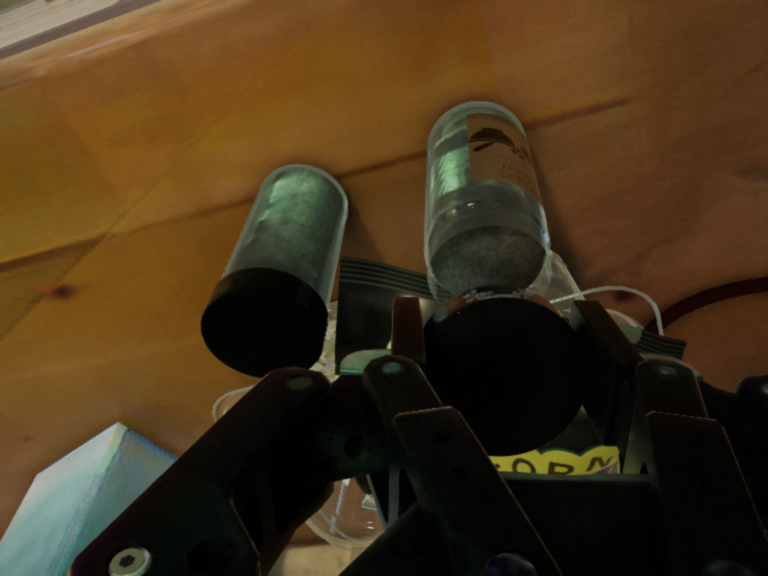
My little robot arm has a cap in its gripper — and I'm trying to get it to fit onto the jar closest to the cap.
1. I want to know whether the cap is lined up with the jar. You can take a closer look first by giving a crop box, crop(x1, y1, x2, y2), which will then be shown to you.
crop(290, 180, 680, 570)
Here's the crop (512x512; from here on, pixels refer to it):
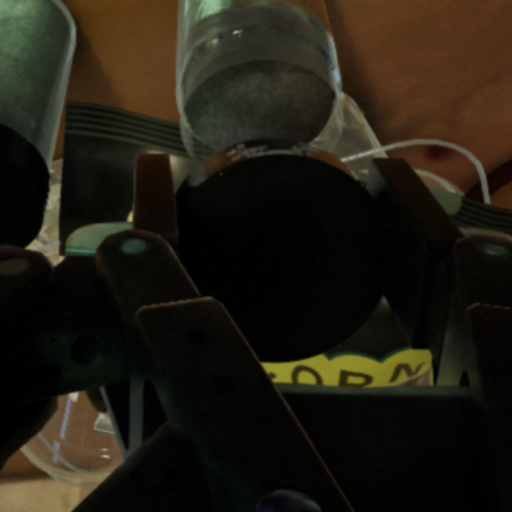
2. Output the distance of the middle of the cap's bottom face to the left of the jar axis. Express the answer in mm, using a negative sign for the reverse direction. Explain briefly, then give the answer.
Leading end at [269, 238], jar at [258, 106]
Gap along the axis ≈ 43.9 mm
Pushed straight on, it lands at [257, 111]
Its miss has a component of 2.0 px to the left
Scale that way ≈ 4.03 px/mm
Offset = 2.0 / 4.03 = 0.5 mm
Final answer: +0.5
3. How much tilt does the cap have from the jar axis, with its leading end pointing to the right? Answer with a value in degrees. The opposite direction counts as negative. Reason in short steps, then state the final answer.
Leading end at [269, 238]
10 mm back along its center line: [275, 257]
If it were straight, that would be at [272, 275]
The difference has a component of 4.4 px to the right
At about 5.06 px/mm, that's 4.4 / 5.06 = 0.9 mm
Its tail end leans asin(0.9 / 10) = 5° that way, so its leading end points to the left
Final answer: -5
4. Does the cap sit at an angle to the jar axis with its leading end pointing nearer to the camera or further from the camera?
further
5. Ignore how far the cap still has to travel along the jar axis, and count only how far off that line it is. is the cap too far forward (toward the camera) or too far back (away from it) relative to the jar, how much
too far back, 1.6 mm
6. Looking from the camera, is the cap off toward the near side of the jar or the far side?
Far side
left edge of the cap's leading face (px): [164, 249]
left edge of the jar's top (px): [185, 113]
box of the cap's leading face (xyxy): [164, 137, 376, 333]
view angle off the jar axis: 38 degrees
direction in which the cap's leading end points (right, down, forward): [0.05, -0.27, 0.96]
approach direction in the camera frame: [0.07, -0.64, 0.76]
